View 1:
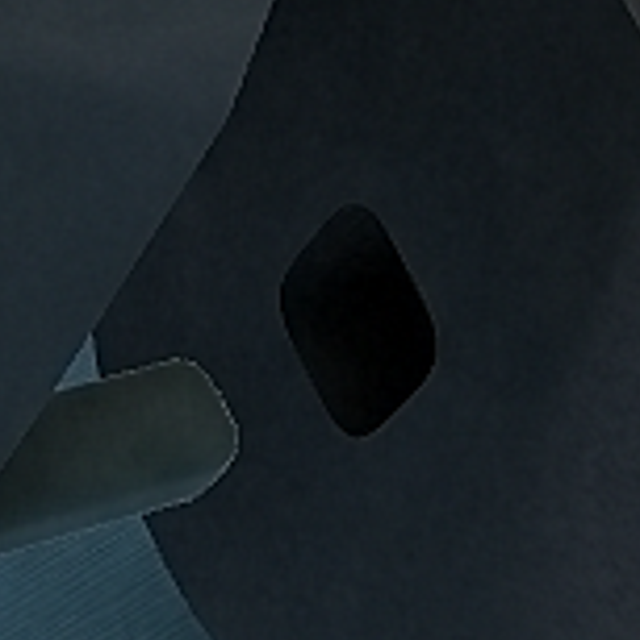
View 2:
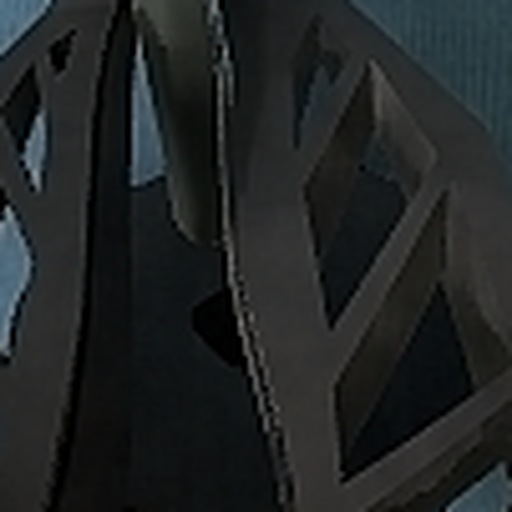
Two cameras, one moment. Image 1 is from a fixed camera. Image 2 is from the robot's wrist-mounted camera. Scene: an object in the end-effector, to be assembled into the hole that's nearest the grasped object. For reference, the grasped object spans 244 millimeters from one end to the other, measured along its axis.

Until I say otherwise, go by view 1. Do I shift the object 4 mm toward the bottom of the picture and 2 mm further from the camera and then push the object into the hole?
No. That move goes the wrong way. Swing the object's tail end 3.0° toward the top of the picture, pivoting on its leading end. Move the object 4 mm toward the top of the picture and 2 mm further from the camera. Then slide it straight in.
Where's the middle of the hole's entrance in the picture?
x=355, y=322
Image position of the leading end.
x=203, y=424
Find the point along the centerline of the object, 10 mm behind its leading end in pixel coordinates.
x=54, y=466
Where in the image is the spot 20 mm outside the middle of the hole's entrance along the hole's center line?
x=71, y=377
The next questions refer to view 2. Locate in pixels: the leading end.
x=212, y=227
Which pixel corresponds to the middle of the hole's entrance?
x=248, y=319
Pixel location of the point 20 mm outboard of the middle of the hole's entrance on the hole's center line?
x=232, y=210
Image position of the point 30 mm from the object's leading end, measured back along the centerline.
x=174, y=18
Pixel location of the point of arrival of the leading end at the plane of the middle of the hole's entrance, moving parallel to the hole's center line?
x=225, y=298
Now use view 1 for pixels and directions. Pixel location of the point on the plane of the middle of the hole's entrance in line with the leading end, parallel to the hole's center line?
x=390, y=383
